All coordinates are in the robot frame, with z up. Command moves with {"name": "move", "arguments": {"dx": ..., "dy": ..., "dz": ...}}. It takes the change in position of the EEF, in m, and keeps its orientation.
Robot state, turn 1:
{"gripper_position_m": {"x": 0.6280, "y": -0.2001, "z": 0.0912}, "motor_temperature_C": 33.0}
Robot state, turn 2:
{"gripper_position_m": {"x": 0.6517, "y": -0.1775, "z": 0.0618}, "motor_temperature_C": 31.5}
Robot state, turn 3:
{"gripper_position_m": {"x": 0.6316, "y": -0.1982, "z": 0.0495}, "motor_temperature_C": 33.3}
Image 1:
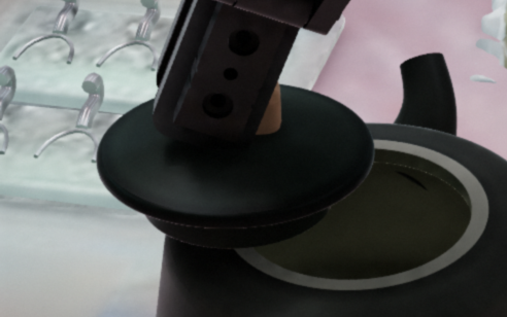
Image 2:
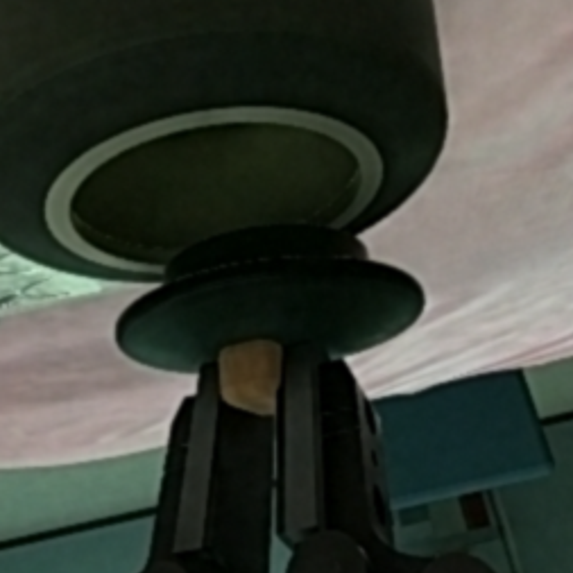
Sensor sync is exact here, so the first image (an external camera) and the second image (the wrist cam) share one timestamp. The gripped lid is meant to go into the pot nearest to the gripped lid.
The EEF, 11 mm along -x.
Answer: {"name": "move", "arguments": {"dx": -0.0110, "dy": 0.0000, "dz": 0.0000}}
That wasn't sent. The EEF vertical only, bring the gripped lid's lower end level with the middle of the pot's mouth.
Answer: {"name": "move", "arguments": {"dx": 0.0000, "dy": 0.0000, "dz": -0.0031}}
